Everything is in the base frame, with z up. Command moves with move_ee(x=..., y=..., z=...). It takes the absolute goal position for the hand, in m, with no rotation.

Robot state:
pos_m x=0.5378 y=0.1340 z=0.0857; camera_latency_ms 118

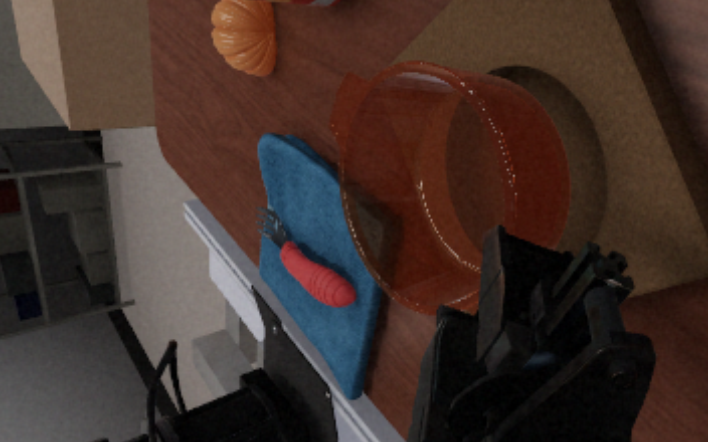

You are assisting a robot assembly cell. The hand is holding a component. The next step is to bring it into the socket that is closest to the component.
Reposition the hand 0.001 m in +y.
move_ee(x=0.5378, y=0.1350, z=0.0857)
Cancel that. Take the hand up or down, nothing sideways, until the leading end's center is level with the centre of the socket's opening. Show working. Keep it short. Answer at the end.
Now at x=0.5378 y=0.1340 z=0.0857
Move by x=0.0000 y=0.0000 z=-0.0115
x: 0.5378 + 0.0000 = 0.5378
y: 0.1340 + 0.0000 = 0.1340
z: 0.0857 - 0.0115 = 0.0742
Answer: move_ee(x=0.5378, y=0.1340, z=0.0742)
